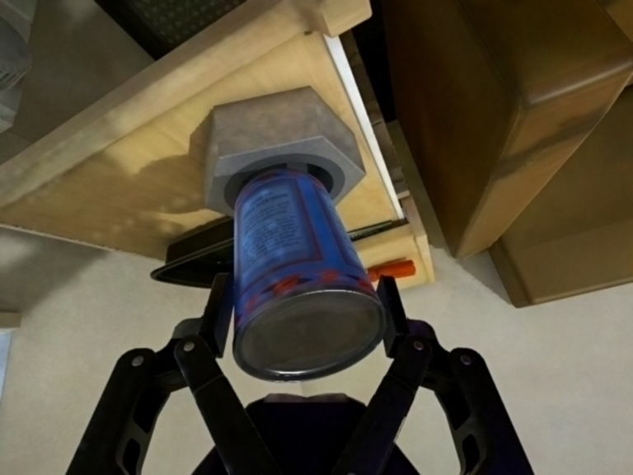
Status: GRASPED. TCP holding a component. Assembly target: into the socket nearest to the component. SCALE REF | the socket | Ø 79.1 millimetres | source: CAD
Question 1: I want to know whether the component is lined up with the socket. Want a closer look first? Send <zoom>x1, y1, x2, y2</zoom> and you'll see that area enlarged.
<zoom>140, 40, 450, 350</zoom>
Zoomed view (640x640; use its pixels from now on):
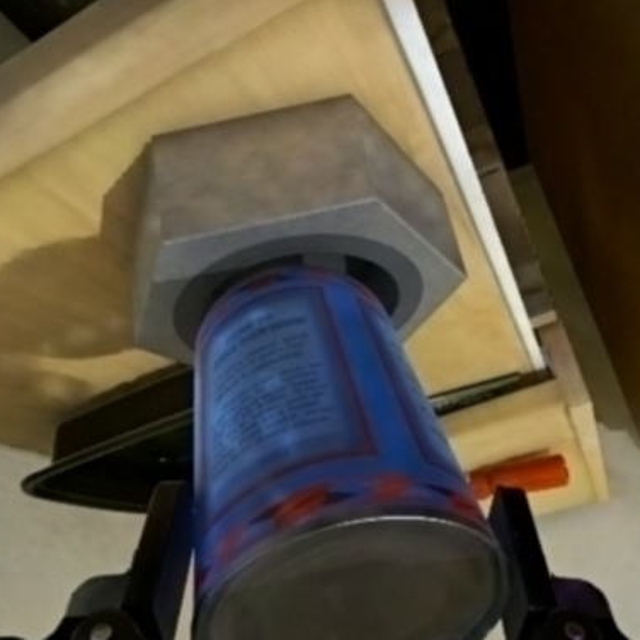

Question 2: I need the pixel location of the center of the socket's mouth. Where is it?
[302, 314]

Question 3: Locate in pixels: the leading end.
[297, 355]

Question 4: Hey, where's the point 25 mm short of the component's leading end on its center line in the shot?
[306, 396]

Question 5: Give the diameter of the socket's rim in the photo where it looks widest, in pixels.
201

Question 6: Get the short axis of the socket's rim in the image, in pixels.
104

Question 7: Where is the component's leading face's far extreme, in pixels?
[312, 428]

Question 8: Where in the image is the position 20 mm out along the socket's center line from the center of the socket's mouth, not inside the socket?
[310, 358]

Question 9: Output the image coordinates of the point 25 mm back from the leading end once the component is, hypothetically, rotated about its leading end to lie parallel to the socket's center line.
[307, 417]

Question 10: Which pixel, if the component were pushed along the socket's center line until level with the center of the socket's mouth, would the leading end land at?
[288, 306]

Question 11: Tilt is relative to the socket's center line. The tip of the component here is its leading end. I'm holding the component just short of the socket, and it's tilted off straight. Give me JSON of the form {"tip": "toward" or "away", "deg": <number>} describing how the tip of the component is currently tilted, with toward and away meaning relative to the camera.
{"tip": "away", "deg": 29}

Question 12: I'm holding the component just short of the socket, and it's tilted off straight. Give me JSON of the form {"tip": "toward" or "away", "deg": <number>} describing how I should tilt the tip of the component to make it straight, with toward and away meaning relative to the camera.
{"tip": "toward", "deg": 29}

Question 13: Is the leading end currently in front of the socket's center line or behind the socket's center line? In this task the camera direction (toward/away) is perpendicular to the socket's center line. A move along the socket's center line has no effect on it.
In front
